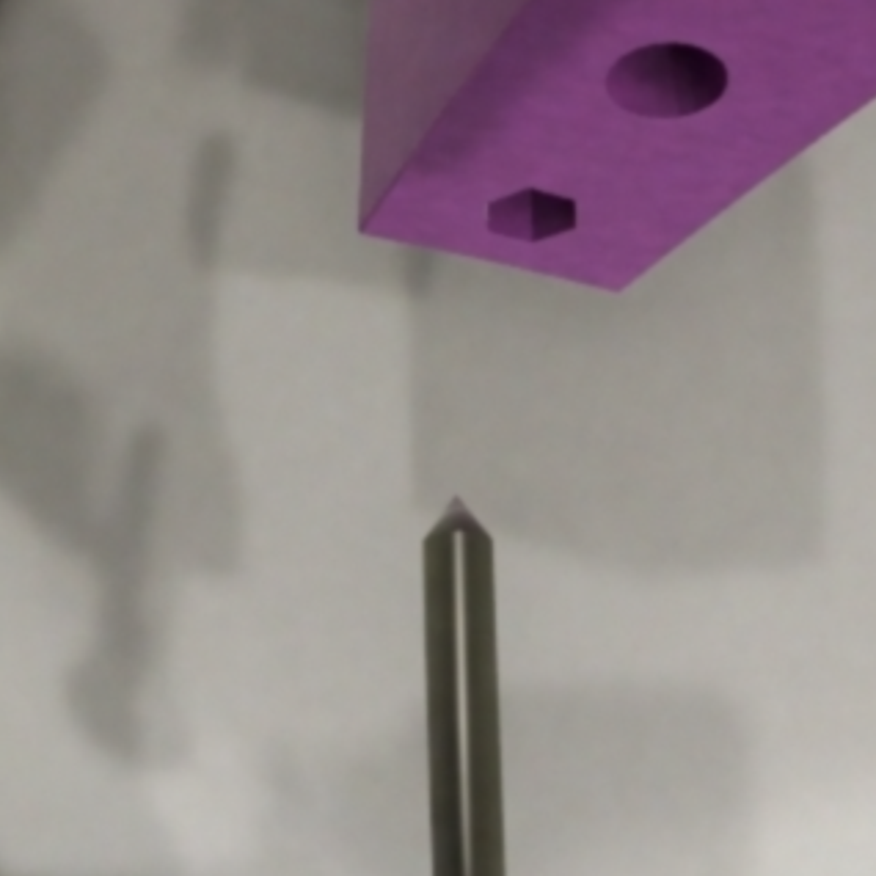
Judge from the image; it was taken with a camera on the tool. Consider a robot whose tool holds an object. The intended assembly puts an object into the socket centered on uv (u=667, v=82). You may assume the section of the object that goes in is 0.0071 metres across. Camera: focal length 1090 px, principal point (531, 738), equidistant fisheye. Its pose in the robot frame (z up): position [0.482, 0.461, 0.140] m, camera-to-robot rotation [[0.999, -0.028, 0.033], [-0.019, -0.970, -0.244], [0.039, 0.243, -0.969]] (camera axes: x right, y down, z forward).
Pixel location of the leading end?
(456, 494)

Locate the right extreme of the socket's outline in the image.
(728, 82)

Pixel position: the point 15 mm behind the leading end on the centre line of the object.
(463, 728)

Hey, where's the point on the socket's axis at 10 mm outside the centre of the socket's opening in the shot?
(680, 192)

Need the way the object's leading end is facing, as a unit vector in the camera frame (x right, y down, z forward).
[-0.04, -0.99, 0.10]

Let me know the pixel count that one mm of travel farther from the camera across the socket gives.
8.8

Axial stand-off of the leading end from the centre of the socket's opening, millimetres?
29.5 mm

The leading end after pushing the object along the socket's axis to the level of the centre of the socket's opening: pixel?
(453, 127)

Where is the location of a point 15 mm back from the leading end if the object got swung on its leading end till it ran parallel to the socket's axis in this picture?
(460, 728)

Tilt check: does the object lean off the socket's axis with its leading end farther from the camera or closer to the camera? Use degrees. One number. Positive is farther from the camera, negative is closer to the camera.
0

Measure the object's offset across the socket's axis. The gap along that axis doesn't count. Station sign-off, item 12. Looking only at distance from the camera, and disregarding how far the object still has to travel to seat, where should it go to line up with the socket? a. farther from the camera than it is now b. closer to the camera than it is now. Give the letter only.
b

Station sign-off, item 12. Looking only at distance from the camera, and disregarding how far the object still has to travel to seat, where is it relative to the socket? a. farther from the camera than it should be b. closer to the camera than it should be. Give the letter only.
a

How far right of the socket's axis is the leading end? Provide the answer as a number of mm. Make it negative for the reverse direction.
-15.4

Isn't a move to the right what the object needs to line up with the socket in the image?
Yes

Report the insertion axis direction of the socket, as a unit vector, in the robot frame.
[0.00, 0.94, -0.35]

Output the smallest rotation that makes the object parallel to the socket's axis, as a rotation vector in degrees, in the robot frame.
[0, 0, -1]

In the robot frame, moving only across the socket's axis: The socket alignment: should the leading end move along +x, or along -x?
+x

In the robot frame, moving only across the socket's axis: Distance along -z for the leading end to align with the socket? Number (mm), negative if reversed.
-5.1

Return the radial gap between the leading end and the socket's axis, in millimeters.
16.0
